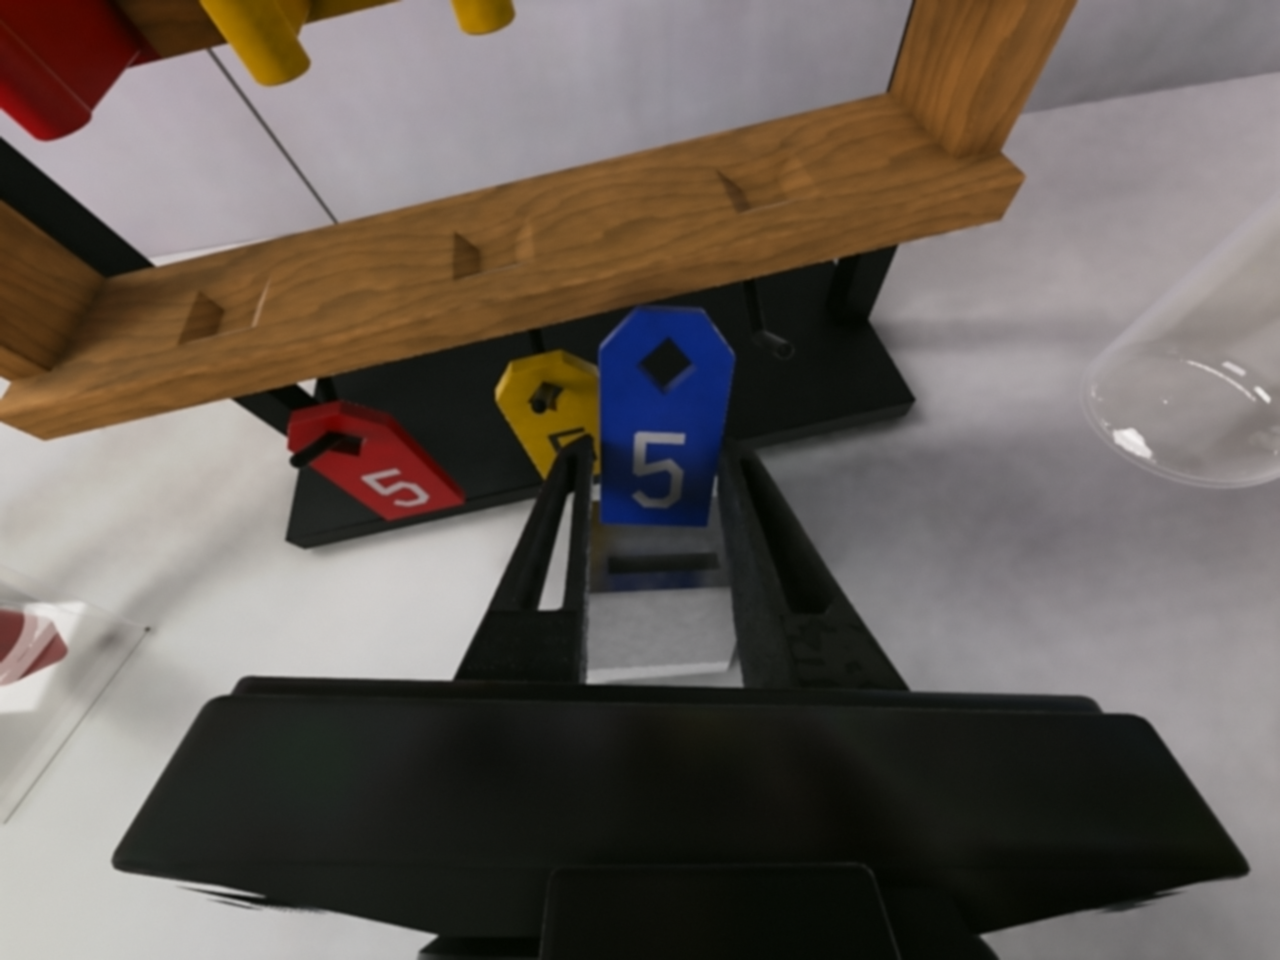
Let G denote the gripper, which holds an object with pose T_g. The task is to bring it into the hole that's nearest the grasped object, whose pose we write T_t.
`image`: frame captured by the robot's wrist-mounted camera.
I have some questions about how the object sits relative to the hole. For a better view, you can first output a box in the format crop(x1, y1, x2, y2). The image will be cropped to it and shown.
crop(440, 200, 900, 660)
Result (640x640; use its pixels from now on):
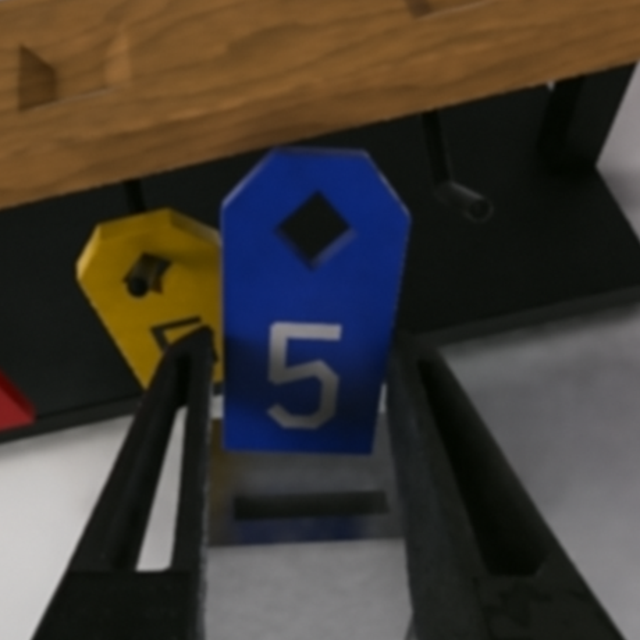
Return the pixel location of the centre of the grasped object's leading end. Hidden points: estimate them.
[297, 445]
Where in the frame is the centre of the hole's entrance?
[310, 505]
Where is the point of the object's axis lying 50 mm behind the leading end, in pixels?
[316, 203]
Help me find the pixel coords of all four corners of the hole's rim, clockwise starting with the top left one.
[232, 496], [384, 490], [390, 513], [233, 520]
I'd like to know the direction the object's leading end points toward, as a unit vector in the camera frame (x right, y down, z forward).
[-0.04, 0.83, 0.56]
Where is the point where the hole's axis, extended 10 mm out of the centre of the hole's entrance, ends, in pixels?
[313, 471]
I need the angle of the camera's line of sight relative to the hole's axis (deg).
40°
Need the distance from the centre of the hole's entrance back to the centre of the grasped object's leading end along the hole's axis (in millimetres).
7.5 mm
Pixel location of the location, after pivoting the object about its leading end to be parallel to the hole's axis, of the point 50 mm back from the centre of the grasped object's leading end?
[310, 215]
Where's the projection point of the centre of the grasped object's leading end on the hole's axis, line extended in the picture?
[313, 479]
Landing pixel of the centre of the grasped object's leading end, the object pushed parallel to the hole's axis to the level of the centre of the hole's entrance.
[296, 471]
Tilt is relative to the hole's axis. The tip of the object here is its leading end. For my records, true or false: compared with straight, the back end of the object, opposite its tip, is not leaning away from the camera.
False
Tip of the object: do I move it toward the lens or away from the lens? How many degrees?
Away from the lens, 6°
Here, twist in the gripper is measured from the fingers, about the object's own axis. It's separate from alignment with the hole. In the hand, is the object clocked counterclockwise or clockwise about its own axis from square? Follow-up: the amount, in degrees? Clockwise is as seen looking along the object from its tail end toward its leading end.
clockwise, 1°
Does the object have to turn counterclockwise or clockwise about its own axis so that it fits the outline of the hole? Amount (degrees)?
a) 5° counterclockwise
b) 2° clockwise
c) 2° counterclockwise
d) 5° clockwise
a
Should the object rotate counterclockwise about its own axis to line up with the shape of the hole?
yes
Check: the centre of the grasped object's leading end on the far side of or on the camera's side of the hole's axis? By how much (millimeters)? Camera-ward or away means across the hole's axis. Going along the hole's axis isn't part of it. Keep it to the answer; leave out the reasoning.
far side, 8.9 mm
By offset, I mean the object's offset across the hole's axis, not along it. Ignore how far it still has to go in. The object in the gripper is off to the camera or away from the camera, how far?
Away from the camera, 8.9 mm.
